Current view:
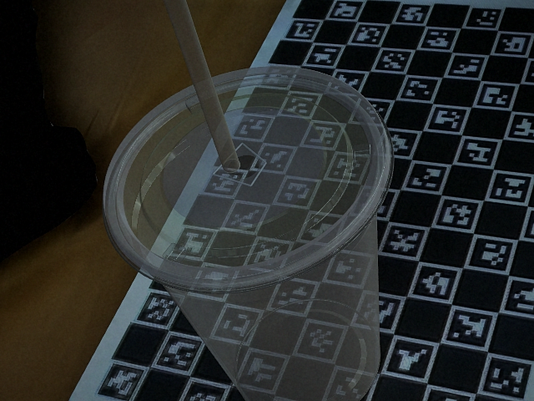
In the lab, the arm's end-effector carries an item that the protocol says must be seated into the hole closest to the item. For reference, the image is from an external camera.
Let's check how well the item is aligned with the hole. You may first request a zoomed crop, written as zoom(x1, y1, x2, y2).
zoom(160, 80, 320, 240)
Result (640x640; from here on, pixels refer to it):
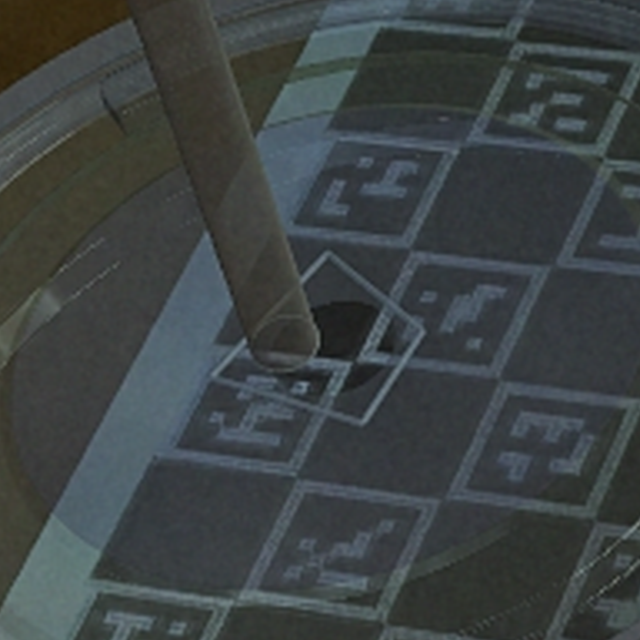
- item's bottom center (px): (285, 344)
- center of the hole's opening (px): (316, 337)
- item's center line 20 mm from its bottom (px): (234, 196)
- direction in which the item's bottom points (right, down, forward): [0.17, 0.56, 0.81]
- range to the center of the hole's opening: 34.4 cm
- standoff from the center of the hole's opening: 4.2 mm
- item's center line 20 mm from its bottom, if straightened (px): (228, 174)
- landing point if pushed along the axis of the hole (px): (296, 378)
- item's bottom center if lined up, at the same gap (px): (305, 303)
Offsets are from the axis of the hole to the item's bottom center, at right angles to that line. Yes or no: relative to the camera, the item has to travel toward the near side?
No
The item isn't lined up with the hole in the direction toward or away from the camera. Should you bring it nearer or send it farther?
Farther
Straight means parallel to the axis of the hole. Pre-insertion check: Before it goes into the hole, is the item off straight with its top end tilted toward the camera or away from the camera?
Its top end is tilted 7° toward the camera.
